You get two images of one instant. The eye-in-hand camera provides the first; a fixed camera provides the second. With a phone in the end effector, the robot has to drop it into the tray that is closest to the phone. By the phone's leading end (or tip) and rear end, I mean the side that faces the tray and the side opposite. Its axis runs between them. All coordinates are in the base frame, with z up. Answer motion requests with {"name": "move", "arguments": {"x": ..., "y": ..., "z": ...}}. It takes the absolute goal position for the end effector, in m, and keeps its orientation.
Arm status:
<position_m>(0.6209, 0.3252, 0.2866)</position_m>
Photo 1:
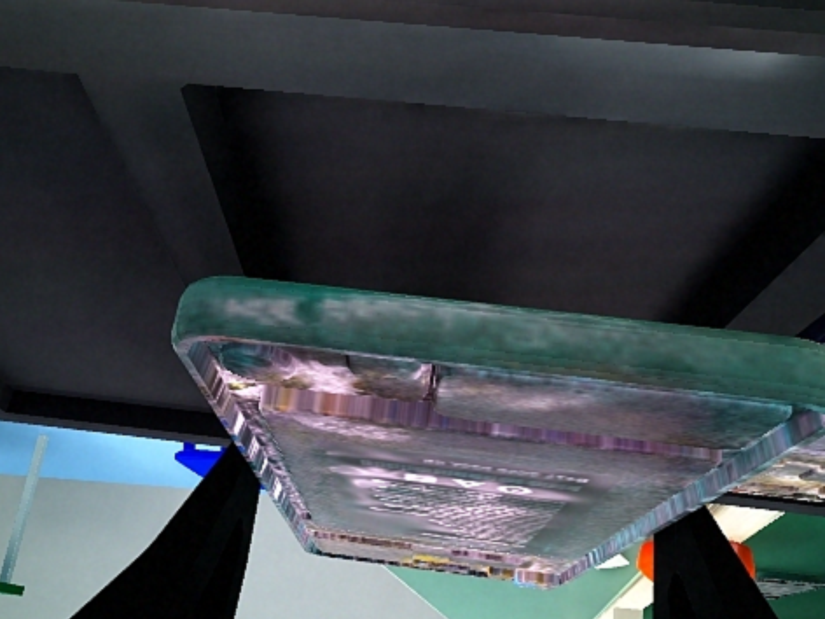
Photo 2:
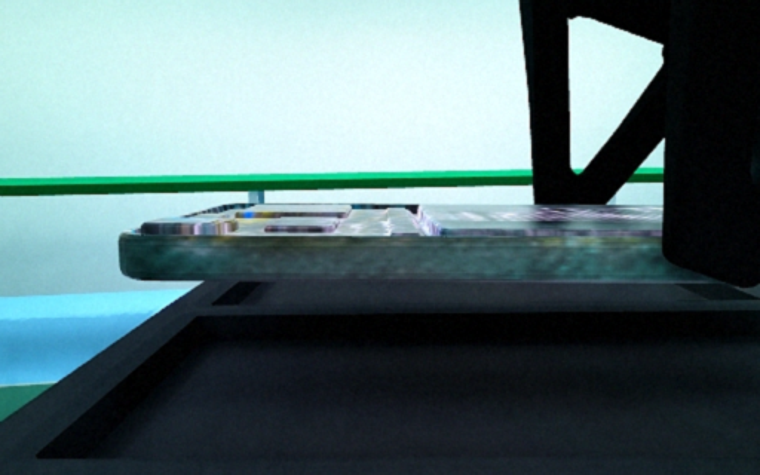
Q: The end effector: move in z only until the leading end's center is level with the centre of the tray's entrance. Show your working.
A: Now at (0.6209, 0.3252, 0.2866)
Move by (0.0000, 0.0000, -0.0266)
x: 0.6209 + 0.0000 = 0.6209
y: 0.3252 + 0.0000 = 0.3252
z: 0.2866 - 0.0266 = 0.2600
Answer: {"name": "move", "arguments": {"x": 0.6209, "y": 0.3252, "z": 0.2600}}
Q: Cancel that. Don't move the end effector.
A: {"name": "move", "arguments": {"x": 0.6209, "y": 0.3252, "z": 0.2866}}
